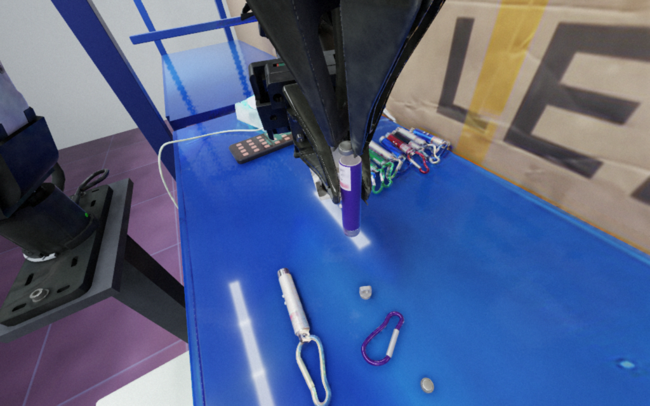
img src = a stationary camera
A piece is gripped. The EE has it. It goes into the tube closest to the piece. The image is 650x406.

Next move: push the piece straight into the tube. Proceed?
No. Tilt the piece's upper end 14° away from the viewer, pivoting on its lower end. Shift the piece 1.8 mm to the right. Then slide it straight in.
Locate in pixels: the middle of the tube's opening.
(350, 159)
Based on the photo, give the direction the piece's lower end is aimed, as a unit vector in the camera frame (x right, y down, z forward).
[0.09, 0.54, 0.84]
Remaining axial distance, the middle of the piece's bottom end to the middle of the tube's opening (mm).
6.5 mm
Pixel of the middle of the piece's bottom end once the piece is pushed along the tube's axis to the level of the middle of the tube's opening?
(347, 160)
